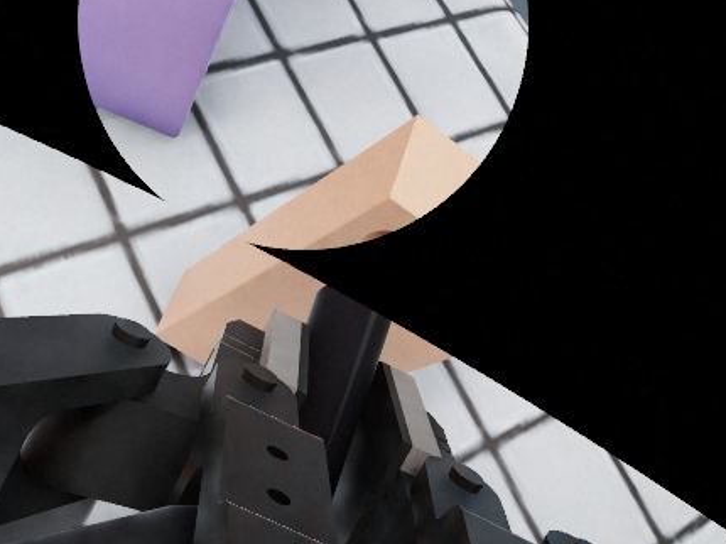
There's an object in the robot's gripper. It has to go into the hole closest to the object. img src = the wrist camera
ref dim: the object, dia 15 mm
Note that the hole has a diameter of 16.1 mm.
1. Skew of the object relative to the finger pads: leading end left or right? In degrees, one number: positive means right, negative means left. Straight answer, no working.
-0.2
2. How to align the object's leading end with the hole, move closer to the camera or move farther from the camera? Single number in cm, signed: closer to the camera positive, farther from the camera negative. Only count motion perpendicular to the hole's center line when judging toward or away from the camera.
+0.3
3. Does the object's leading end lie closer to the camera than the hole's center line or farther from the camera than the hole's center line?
Farther
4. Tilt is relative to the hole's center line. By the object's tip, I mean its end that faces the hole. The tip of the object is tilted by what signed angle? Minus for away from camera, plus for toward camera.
-5.6°
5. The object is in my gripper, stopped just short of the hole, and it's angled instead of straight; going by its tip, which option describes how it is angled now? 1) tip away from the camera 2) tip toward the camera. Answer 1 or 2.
1
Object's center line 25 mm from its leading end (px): (314, 423)
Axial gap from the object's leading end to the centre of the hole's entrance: 1.2 cm
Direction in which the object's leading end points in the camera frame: [0.27, -0.69, 0.67]
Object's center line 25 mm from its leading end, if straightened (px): (312, 429)
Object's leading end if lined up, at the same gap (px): (383, 309)
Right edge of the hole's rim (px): (440, 270)
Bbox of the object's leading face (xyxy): [315, 281, 392, 333]
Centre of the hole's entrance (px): (399, 256)
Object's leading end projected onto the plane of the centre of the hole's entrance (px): (371, 256)
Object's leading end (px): (353, 308)
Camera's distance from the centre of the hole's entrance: 18.3 cm
